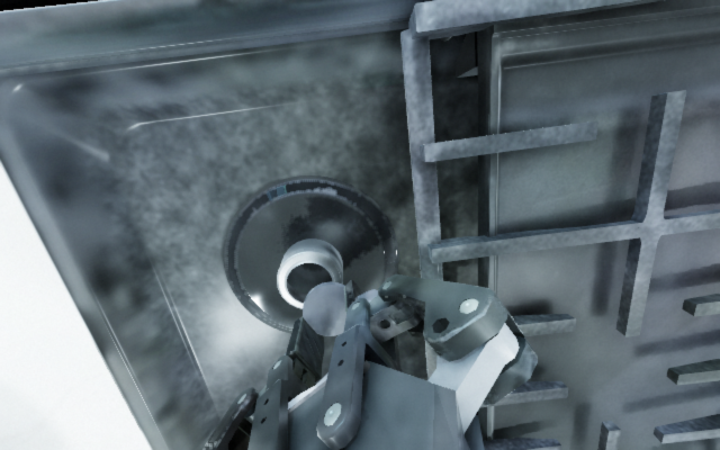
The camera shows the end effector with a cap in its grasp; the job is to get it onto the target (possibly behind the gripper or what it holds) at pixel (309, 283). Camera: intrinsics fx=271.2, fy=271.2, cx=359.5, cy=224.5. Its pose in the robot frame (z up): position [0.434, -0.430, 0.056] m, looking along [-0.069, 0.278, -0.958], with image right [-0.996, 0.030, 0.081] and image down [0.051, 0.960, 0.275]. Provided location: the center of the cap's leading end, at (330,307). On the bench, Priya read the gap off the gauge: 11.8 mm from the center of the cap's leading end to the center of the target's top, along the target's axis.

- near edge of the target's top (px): (311,260)
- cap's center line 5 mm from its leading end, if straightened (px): (330,311)
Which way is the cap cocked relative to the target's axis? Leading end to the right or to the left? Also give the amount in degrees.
0 degrees
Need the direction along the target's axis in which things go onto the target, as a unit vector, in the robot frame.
[0.00, 0.00, -1.00]
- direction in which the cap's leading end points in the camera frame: [-0.10, -0.15, 0.98]
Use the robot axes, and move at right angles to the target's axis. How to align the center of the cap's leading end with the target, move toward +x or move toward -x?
+x
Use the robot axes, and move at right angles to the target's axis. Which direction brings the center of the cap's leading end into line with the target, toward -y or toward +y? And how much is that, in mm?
-y, 11.7 mm
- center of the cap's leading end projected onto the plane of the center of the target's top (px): (330,297)
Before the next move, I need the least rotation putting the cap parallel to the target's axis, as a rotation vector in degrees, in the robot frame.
[-7, 1, 0]
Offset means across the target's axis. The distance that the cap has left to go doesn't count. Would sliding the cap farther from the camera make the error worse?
Yes
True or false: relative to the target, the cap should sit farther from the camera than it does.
False
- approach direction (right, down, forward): [-0.08, -0.27, 0.96]
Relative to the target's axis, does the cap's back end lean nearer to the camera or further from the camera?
nearer
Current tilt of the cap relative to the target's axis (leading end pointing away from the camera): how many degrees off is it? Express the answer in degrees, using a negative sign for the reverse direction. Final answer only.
7
